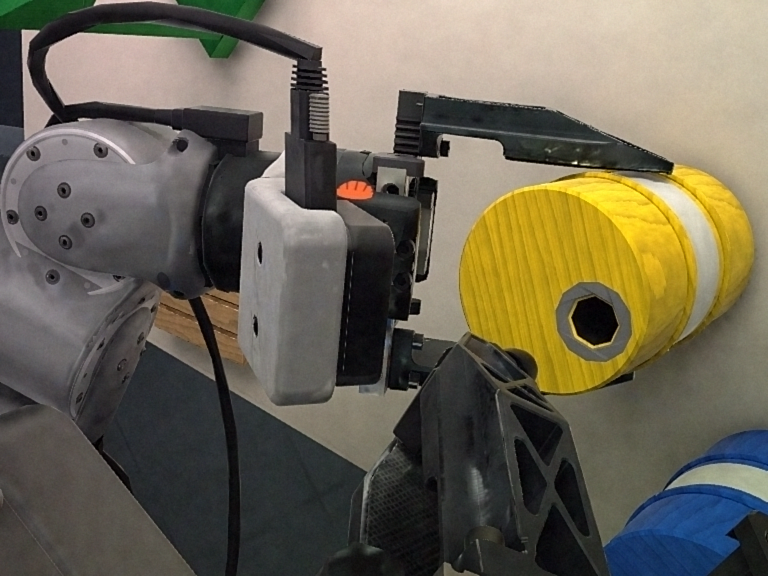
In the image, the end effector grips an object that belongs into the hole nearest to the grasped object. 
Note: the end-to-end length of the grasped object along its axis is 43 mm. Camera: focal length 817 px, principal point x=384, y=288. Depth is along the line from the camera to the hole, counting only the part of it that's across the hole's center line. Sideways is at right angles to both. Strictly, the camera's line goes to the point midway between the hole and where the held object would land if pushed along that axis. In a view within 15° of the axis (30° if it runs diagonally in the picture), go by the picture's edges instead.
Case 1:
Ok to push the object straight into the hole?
Not yet. Tilt the object's tail end 4 deg away from the camera, pivoting on its leading end. Move the object 0.0027 m up in the image and 0.0067 m towards the camera. Then guide it straight in.
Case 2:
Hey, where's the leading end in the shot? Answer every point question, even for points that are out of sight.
x=521, y=367
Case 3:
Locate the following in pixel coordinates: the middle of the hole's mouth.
x=592, y=321
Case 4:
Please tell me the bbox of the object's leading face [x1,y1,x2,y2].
[502, 347, 540, 388]
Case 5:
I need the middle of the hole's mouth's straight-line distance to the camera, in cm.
22.8 cm
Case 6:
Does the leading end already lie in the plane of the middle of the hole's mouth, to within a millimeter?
No
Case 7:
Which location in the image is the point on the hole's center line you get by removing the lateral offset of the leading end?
x=536, y=348
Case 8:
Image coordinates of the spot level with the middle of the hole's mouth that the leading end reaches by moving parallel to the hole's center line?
x=577, y=340
